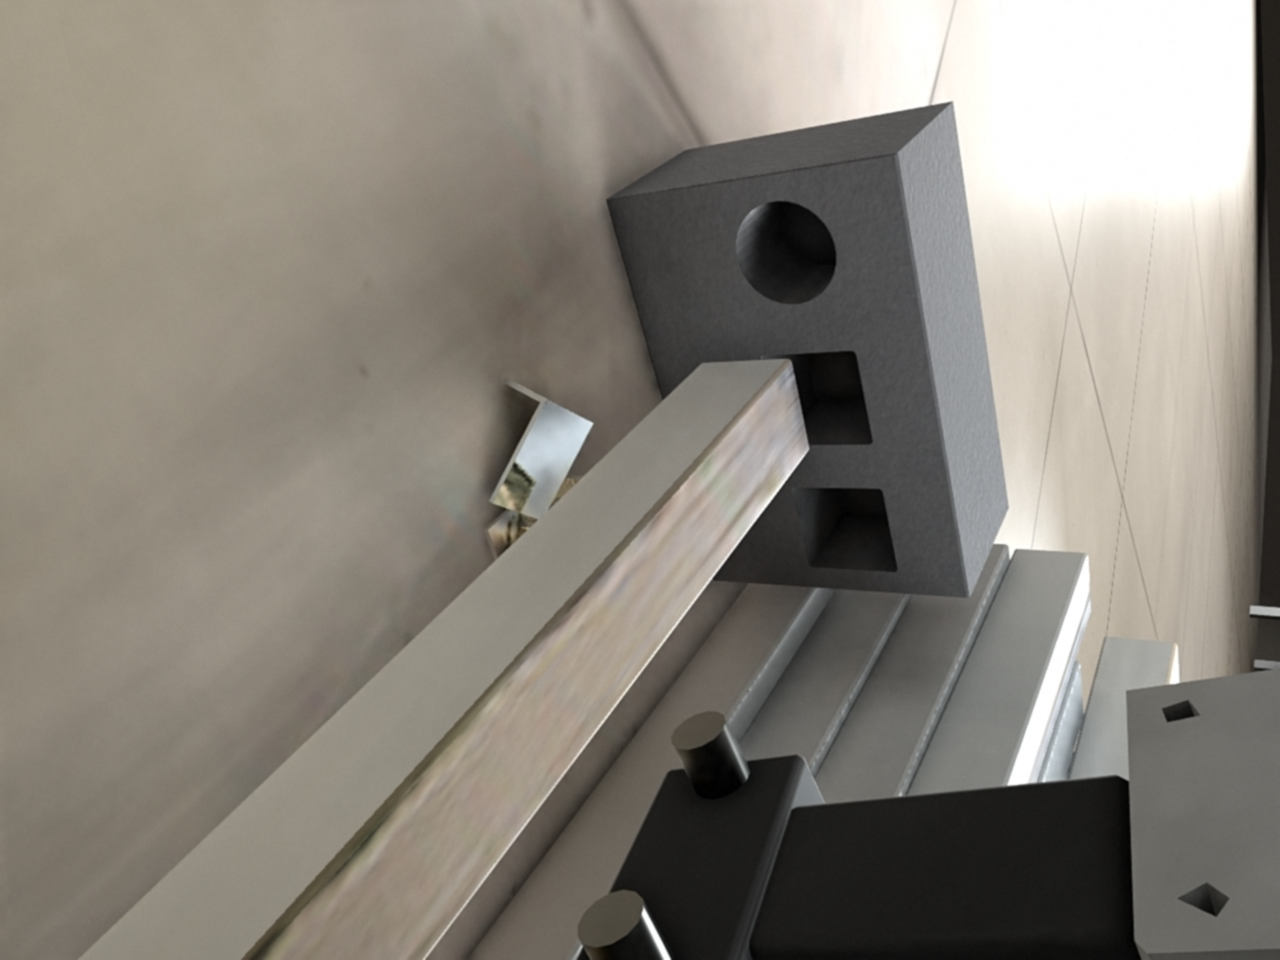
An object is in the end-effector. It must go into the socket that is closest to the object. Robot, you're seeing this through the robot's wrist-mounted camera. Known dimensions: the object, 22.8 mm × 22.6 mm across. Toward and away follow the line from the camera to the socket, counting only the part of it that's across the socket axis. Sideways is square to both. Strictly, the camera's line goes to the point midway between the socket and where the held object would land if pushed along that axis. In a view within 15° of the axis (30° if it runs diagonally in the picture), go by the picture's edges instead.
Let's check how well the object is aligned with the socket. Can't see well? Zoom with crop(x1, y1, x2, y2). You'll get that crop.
crop(580, 170, 1020, 610)
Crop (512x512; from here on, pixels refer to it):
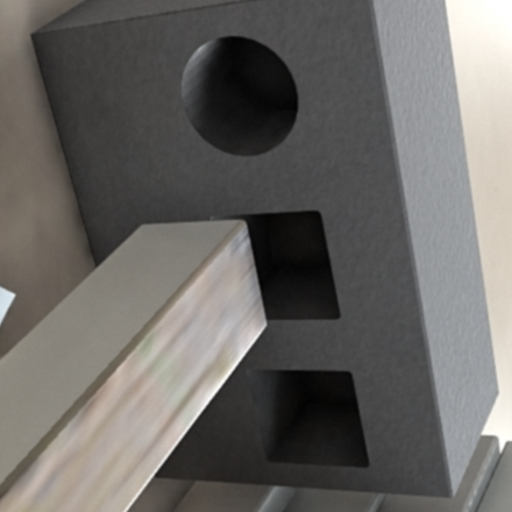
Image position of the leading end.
(202, 275)
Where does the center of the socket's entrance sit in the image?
(275, 267)
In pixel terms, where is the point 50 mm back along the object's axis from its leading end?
(86, 407)
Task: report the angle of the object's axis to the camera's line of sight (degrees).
35 degrees
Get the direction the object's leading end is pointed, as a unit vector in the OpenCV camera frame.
[0.47, -0.48, 0.74]
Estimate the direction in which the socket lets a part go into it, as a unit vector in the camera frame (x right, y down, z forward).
[0.47, -0.50, 0.73]
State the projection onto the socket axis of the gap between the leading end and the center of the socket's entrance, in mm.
28 mm
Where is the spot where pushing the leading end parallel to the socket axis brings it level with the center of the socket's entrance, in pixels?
(255, 216)
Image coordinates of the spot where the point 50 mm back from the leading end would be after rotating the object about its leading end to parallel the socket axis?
(83, 411)
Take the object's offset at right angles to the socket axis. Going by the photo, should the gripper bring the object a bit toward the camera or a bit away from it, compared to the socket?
A bit away from the camera, 7 mm.
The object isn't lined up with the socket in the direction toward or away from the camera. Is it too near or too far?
Too near
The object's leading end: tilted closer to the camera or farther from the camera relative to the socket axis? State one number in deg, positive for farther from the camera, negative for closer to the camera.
1
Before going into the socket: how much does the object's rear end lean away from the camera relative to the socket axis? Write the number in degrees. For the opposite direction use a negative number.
-1
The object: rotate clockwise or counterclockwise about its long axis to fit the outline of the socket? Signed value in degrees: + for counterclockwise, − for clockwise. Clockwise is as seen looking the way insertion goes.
1
